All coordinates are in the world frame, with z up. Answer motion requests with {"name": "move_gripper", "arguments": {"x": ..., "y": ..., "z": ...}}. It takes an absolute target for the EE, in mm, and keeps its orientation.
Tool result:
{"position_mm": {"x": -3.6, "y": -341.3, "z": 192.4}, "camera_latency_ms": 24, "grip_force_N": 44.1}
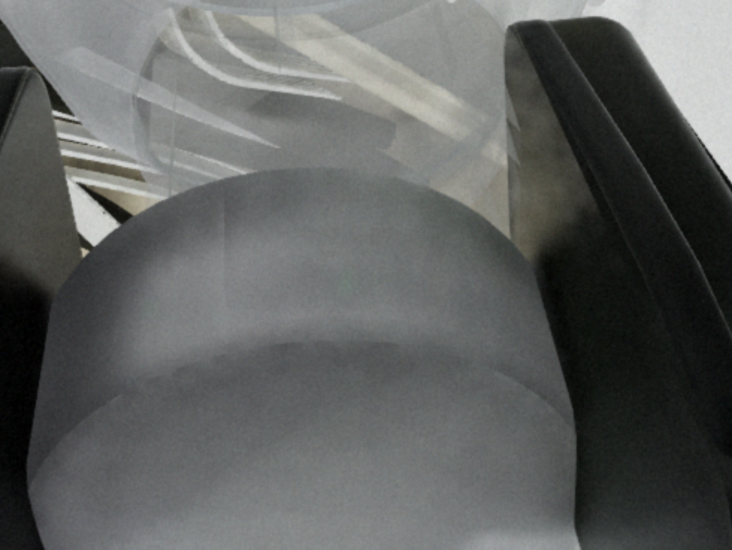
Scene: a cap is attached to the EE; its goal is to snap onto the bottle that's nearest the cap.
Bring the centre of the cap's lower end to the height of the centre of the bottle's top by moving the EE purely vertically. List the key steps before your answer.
Now at {"x": -3.6, "y": -341.3, "z": 192.4}
Move by {"x": 0.0, "y": 0.0, "z": -2.6}
x: -3.6 + 0.0 = -3.6
y: -341.3 + 0.0 = -341.3
z: 192.4 - 2.6 = 189.8
So: {"name": "move_gripper", "arguments": {"x": -3.6, "y": -341.3, "z": 189.8}}

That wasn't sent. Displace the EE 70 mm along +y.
{"name": "move_gripper", "arguments": {"x": -3.6, "y": -271.3, "z": 192.4}}
